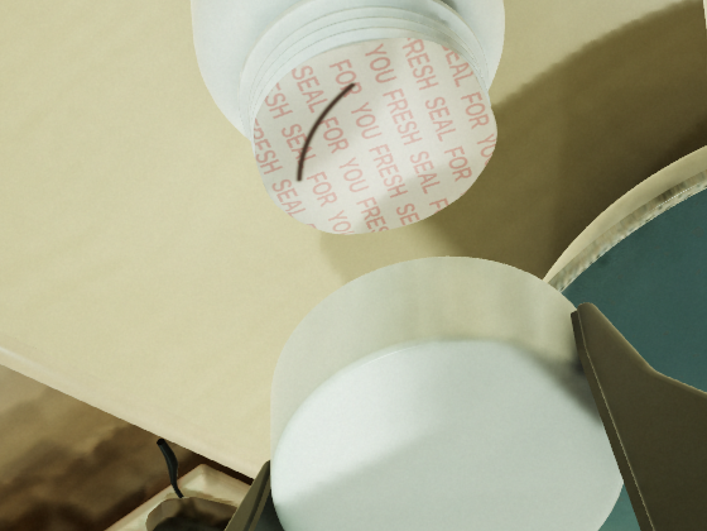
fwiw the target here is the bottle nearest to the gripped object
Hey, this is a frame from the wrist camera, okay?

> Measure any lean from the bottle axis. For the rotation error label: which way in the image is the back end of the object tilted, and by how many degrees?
Left, 2°
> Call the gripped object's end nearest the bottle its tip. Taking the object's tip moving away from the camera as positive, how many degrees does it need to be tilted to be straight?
-14°
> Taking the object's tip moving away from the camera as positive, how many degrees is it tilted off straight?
14°
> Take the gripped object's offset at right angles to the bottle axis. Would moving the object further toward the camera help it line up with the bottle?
Yes
